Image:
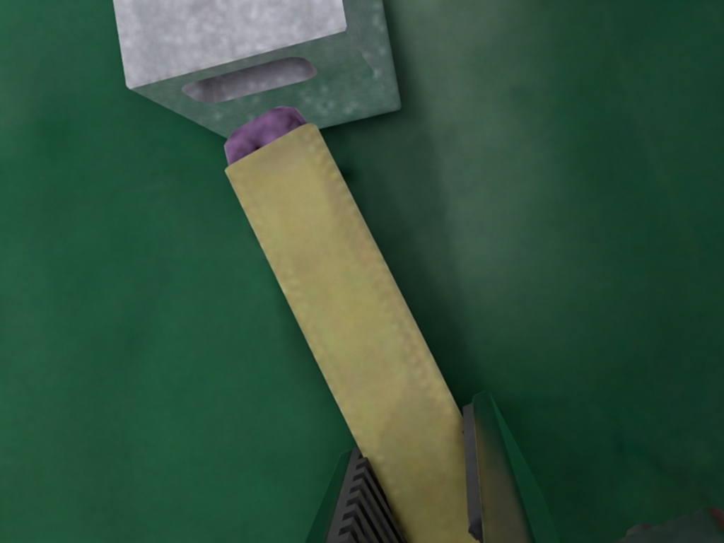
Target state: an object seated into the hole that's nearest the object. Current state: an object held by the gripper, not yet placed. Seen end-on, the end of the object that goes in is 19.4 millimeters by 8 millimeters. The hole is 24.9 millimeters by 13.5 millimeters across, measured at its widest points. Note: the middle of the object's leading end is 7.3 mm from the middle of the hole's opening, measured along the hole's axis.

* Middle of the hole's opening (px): [250, 81]
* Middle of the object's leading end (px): [257, 121]
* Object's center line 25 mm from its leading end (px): [315, 237]
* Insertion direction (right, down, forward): [-0.17, -0.98, 0.07]
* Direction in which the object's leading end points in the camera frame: [-0.44, -0.89, 0.06]
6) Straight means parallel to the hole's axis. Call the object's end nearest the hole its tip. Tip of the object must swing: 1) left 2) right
2
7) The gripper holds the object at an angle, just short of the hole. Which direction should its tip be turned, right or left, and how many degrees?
Right, 16.3 degrees
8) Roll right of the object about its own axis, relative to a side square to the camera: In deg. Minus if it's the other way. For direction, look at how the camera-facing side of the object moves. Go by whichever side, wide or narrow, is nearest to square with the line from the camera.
-11.5
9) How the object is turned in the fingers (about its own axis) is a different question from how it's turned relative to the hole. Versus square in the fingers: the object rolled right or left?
Right
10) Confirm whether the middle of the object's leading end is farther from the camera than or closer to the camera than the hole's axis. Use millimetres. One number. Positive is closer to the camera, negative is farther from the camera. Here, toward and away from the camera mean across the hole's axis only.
-1.7
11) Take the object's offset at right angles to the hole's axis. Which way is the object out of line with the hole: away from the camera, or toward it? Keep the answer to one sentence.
It is out of line away from the camera.
